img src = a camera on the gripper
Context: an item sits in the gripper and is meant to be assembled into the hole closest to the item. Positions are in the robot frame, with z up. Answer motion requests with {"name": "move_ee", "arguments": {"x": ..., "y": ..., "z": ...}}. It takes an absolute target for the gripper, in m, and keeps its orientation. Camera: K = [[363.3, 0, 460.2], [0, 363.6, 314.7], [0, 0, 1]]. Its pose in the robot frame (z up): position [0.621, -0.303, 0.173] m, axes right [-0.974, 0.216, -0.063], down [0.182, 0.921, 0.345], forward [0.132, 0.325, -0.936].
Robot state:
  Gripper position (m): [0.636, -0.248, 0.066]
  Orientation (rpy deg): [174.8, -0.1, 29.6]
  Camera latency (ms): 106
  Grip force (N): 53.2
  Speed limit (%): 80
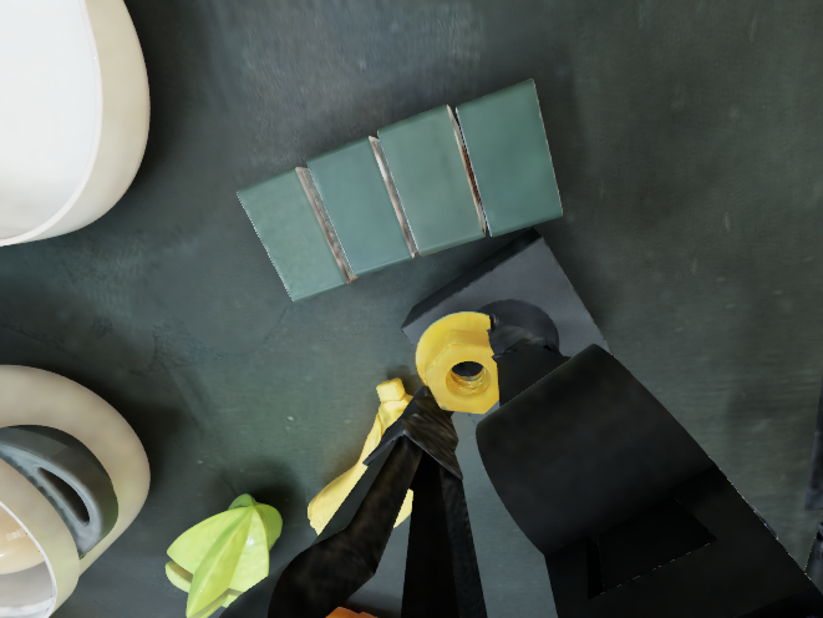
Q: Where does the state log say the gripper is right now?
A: [0.636, -0.248, 0.066]

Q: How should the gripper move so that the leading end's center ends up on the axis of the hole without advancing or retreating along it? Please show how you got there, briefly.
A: Now at [0.636, -0.248, 0.066]
Move by [-0.014, 0.004, 0.000]
x: 0.636 - 0.014 = 0.622
y: -0.248 + 0.004 = -0.244
z: 0.066 + 0.000 = 0.066
Final answer: {"name": "move_ee", "arguments": {"x": 0.622, "y": -0.244, "z": 0.066}}
